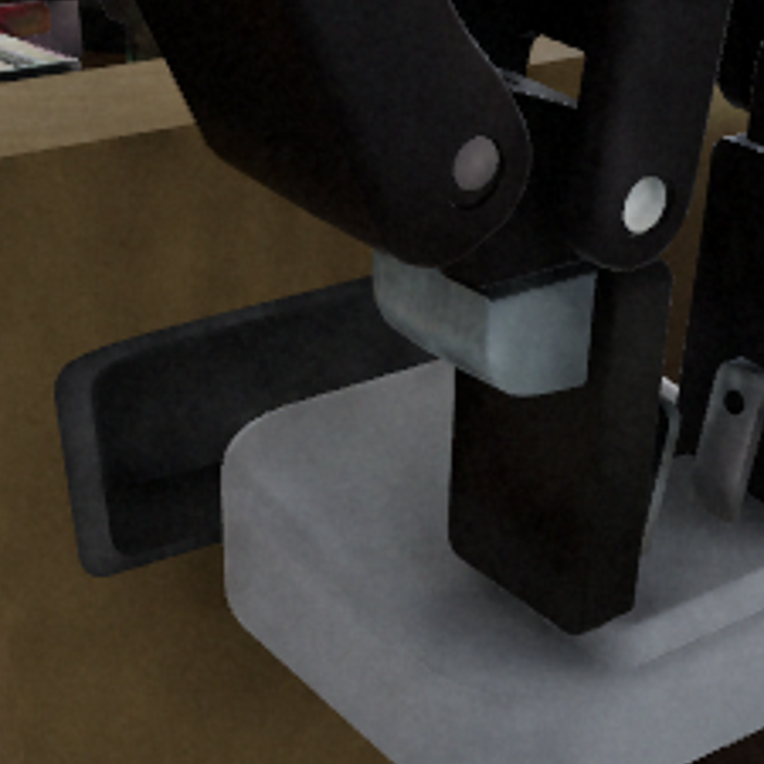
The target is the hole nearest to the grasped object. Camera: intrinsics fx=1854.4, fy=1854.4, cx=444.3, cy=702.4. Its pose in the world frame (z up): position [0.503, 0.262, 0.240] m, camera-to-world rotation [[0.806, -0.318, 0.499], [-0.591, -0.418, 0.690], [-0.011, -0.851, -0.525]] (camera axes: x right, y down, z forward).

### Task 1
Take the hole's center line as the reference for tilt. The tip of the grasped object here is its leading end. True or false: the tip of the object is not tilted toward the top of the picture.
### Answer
False
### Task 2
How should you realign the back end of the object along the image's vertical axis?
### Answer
Tilt it up
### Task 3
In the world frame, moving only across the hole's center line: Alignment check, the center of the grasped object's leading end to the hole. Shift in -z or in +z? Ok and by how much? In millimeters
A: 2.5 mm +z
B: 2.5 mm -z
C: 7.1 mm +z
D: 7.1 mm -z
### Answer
A
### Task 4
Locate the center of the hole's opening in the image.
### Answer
(331, 398)
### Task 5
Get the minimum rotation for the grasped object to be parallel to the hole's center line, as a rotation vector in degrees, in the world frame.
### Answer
[-7, 0, -2]
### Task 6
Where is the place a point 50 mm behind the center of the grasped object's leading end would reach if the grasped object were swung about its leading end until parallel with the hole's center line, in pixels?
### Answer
(658, 596)
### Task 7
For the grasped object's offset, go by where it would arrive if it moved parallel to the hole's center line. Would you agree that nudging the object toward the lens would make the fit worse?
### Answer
No
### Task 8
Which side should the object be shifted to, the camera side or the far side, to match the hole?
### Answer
The camera side, 2.2 mm.
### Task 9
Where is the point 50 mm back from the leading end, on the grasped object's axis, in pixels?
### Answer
(663, 639)
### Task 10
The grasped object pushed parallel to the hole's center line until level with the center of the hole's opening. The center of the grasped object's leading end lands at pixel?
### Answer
(338, 415)
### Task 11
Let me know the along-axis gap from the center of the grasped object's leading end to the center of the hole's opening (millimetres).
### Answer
10.8 mm
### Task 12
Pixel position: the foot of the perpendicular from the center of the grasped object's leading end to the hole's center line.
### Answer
(380, 425)
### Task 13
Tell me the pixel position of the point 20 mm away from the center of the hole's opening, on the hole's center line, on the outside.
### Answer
(423, 450)
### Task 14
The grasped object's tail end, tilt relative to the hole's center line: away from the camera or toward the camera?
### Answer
Away
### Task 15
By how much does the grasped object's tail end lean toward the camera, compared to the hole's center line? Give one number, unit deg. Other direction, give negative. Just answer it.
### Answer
-5
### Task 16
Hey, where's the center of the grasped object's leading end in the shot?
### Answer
(386, 442)
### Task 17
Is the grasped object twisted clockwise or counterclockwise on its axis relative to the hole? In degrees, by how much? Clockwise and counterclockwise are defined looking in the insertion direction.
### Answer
0°
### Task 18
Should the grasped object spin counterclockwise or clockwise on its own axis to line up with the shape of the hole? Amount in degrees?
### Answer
0°
